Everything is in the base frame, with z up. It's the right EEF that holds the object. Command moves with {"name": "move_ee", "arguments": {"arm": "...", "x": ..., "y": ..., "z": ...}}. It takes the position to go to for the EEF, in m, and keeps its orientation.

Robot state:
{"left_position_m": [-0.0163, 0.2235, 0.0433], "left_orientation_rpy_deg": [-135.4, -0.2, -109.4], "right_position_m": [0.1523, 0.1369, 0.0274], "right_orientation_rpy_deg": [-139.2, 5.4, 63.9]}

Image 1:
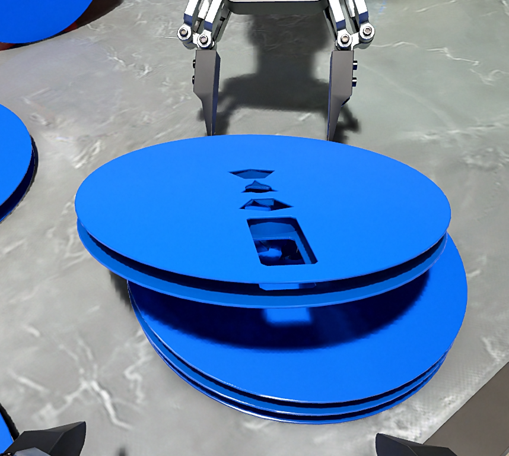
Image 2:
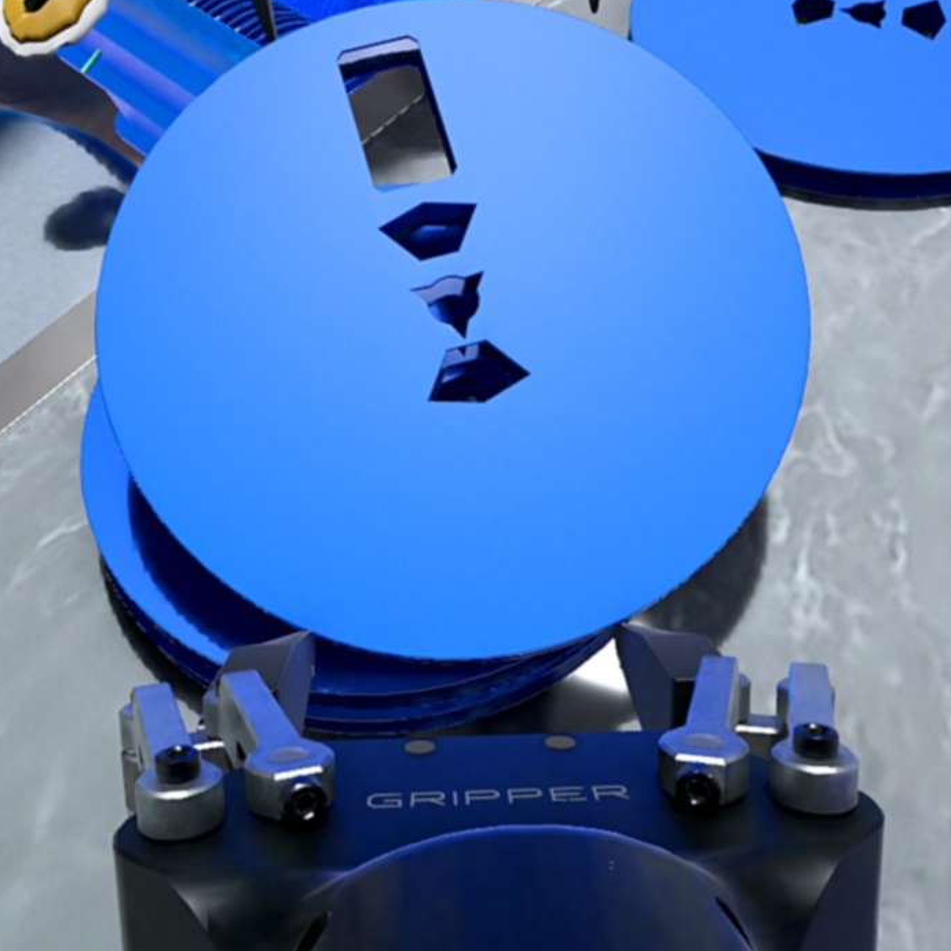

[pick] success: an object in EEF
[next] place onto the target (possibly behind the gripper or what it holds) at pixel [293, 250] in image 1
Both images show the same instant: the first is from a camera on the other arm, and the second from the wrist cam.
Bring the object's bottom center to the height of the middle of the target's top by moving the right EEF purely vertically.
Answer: {"name": "move_ee", "arguments": {"arm": "right", "x": 0.1523, "y": 0.1369, "z": -0.0004}}
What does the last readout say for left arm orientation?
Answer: [-135.4, -0.2, -109.4]
